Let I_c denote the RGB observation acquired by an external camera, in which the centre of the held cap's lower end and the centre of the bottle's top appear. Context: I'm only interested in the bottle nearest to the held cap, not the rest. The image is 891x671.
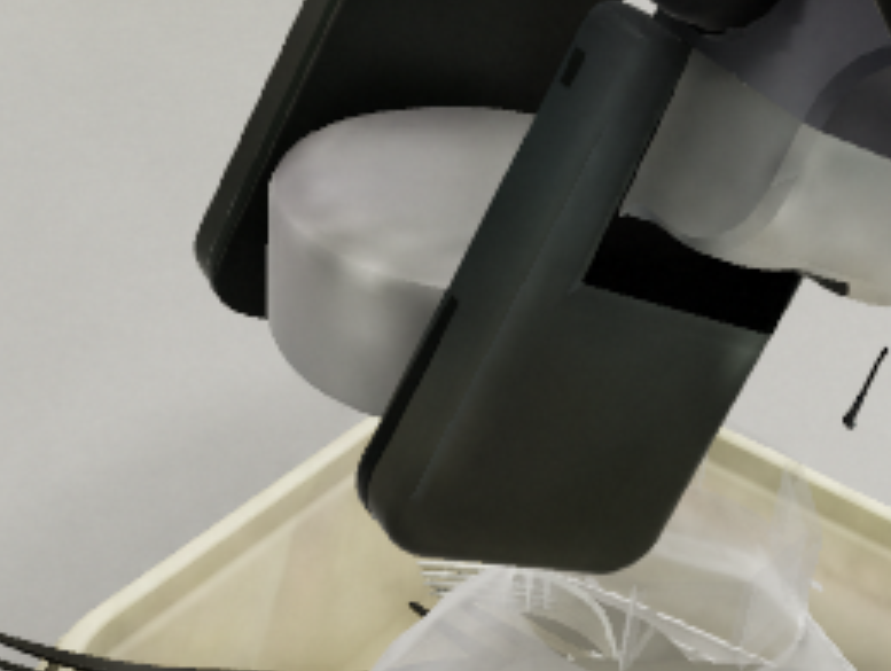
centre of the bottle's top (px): (677, 495)

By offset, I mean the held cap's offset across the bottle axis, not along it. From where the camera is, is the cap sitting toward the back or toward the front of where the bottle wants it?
back

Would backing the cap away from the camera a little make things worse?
Yes
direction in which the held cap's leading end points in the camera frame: [-0.19, 0.85, 0.49]

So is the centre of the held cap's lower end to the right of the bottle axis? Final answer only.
no

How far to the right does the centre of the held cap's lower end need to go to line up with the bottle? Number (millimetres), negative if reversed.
+17
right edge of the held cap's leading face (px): (670, 353)
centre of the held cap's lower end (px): (474, 328)
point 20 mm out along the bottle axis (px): (717, 289)
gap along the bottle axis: 12 mm

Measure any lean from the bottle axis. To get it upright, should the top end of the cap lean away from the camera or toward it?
toward

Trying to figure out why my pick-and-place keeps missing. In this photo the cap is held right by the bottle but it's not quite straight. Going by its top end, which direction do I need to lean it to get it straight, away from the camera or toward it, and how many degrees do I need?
Toward the camera, 3.3°
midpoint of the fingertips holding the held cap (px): (403, 415)
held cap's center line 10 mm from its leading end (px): (484, 211)
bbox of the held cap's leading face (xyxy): [266, 233, 670, 442]
